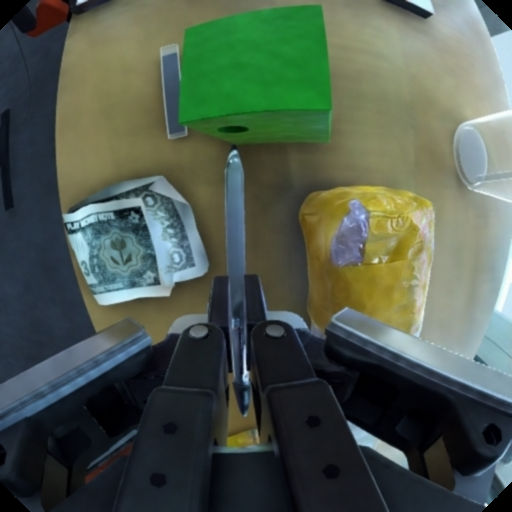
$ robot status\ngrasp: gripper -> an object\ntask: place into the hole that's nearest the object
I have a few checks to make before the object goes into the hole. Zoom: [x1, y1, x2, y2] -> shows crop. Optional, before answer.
[180, 110, 290, 220]
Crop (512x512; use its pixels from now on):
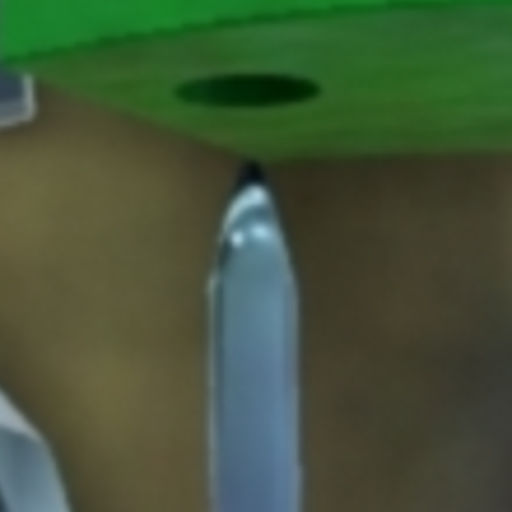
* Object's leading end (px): [251, 163]
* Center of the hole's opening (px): [247, 91]
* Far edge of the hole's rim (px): [247, 107]
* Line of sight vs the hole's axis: 77°
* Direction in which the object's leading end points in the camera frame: [-0.02, -0.98, -0.19]
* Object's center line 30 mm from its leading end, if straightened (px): [255, 484]
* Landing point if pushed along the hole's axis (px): [251, 87]

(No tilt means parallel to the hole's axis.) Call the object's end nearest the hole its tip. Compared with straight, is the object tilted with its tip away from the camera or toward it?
It's tilted with its tip away from the camera.

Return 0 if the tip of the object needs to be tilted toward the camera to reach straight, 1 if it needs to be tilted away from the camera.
0
